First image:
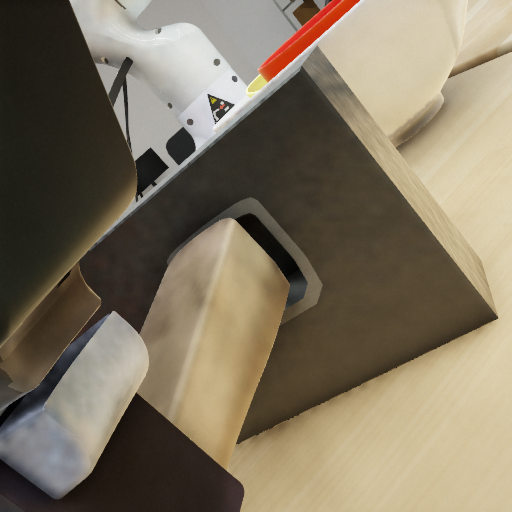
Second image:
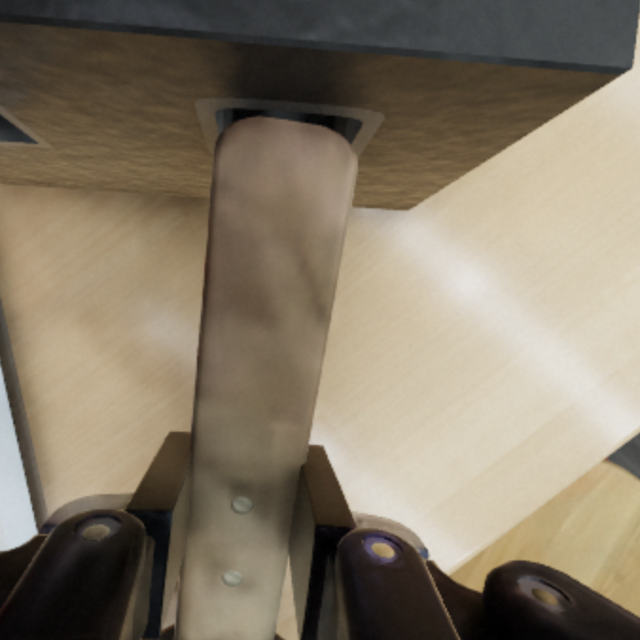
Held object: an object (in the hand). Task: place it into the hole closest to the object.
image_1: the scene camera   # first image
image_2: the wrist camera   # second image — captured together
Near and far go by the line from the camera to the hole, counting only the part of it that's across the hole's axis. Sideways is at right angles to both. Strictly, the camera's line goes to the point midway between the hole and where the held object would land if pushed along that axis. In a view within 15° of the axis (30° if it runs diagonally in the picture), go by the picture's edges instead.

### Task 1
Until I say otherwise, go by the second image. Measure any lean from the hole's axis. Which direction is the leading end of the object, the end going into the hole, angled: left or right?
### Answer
right

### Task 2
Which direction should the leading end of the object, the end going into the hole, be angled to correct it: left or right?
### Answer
left

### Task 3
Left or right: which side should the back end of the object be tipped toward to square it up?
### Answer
Right

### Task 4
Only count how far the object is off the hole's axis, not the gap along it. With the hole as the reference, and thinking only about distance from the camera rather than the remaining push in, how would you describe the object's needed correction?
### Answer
Further from the camera

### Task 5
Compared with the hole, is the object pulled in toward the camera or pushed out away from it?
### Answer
Pulled in
